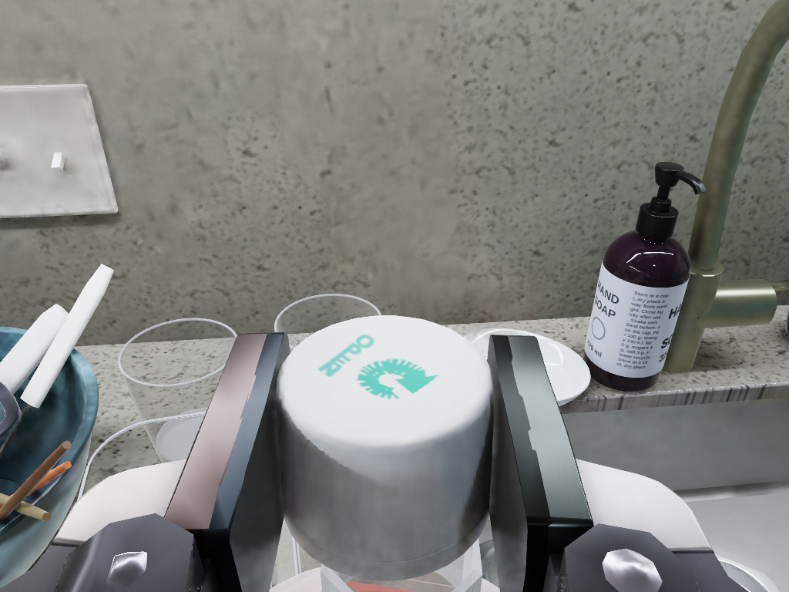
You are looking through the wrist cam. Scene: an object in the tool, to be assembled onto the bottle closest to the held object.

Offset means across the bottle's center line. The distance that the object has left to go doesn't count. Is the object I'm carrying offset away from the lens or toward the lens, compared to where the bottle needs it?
It's offset away from the lens.
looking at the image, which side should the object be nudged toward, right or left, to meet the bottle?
right
